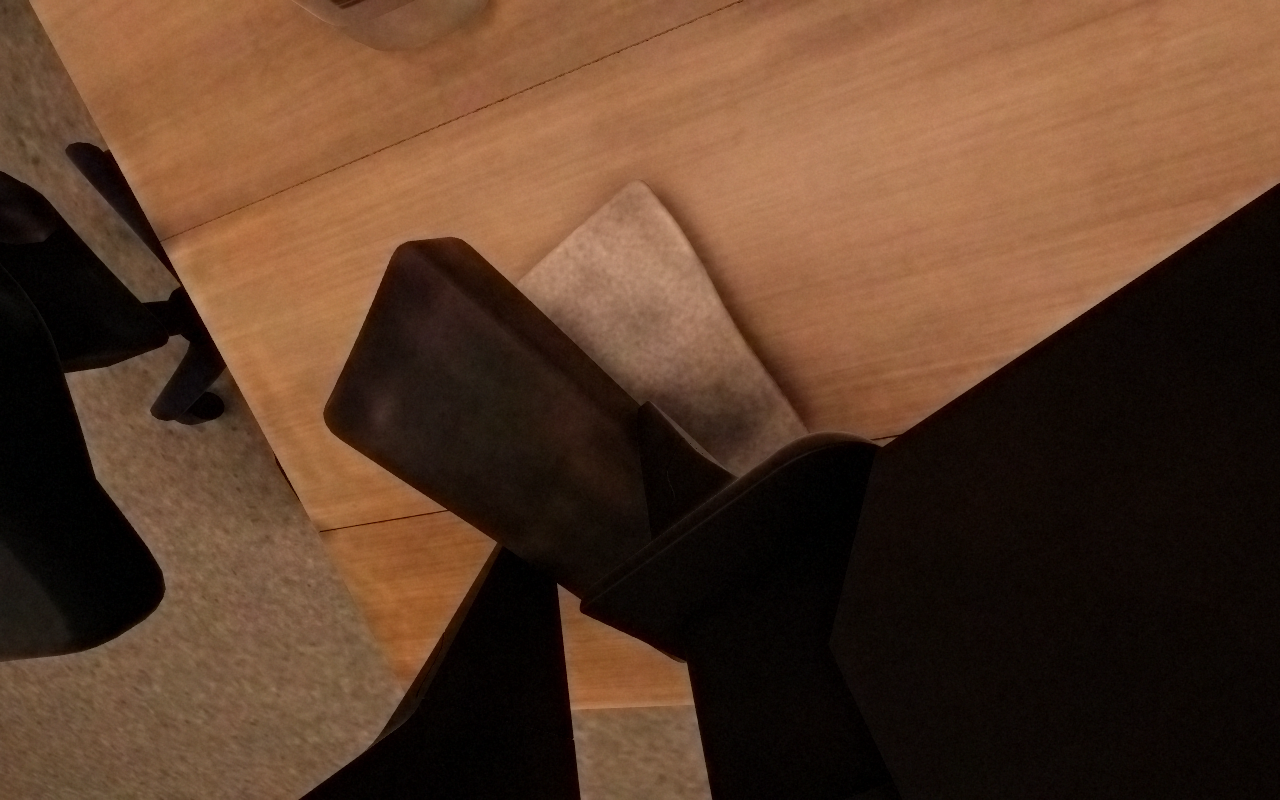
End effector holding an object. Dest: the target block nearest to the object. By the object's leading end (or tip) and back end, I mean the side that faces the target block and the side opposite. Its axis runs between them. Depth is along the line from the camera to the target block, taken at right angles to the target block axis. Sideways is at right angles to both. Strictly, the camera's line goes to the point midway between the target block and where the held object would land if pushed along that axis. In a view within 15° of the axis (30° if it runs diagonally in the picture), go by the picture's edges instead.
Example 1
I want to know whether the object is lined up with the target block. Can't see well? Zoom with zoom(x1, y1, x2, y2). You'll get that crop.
zoom(170, 0, 950, 780)
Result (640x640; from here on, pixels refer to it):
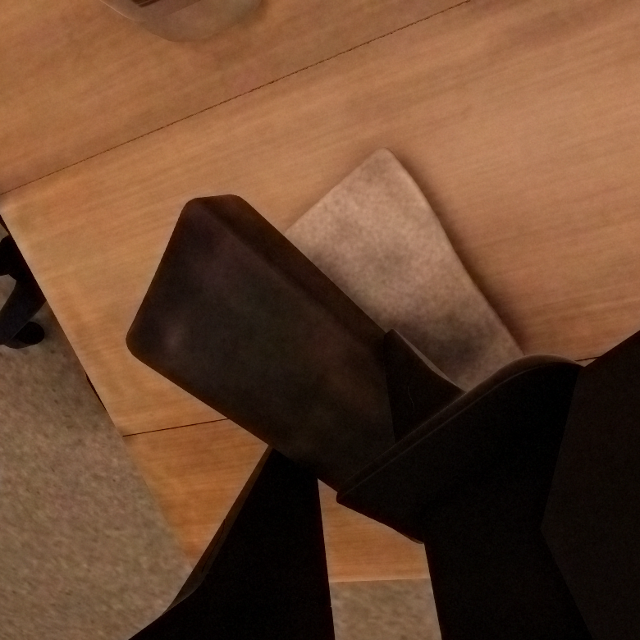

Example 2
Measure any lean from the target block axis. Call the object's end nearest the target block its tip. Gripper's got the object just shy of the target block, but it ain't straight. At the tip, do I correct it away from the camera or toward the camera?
Away

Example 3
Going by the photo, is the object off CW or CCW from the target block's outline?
It's off 8° CCW.

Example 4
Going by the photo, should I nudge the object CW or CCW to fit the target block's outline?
Nudge it 8° CW.

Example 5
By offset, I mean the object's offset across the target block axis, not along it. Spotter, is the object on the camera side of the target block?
No

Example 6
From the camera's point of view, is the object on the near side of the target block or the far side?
The far side.

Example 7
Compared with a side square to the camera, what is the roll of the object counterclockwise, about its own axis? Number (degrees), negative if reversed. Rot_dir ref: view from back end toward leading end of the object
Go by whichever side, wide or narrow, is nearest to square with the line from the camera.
-34

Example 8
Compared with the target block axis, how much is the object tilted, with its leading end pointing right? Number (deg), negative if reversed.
-11

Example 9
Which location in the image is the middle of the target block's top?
(397, 311)

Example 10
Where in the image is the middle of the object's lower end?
(345, 375)

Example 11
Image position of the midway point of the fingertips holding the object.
(341, 391)

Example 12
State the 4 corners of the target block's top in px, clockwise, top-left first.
(258, 249), (387, 141), (536, 373), (405, 440)

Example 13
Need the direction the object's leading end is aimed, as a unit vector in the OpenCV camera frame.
[-0.01, -0.43, 0.90]

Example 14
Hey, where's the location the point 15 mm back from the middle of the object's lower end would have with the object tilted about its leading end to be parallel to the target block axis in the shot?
(334, 395)

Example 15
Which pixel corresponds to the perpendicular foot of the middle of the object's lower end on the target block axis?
(388, 335)

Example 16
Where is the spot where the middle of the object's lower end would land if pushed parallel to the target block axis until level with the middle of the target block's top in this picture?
(362, 345)
